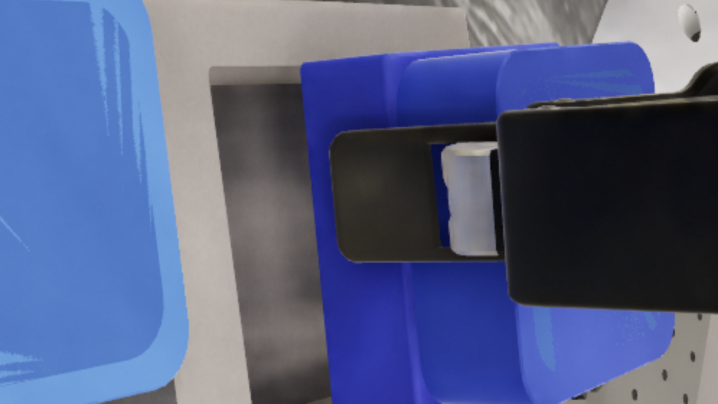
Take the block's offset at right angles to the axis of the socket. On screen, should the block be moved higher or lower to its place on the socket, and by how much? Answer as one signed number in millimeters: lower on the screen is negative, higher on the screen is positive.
-1 mm
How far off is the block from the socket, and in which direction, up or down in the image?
1 mm up
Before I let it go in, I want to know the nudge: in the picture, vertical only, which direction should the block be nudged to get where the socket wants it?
Down
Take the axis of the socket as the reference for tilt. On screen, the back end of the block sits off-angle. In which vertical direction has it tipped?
Down
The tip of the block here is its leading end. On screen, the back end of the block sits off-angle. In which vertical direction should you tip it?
Up
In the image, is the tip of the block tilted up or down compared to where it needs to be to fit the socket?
up
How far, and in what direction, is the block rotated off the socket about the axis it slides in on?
2 degrees counterclockwise
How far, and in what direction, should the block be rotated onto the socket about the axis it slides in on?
2 degrees clockwise
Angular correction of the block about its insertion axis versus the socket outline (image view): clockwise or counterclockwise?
clockwise
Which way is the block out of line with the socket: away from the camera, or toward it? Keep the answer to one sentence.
It is out of line away from the camera.
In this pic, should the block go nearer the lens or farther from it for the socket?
Nearer
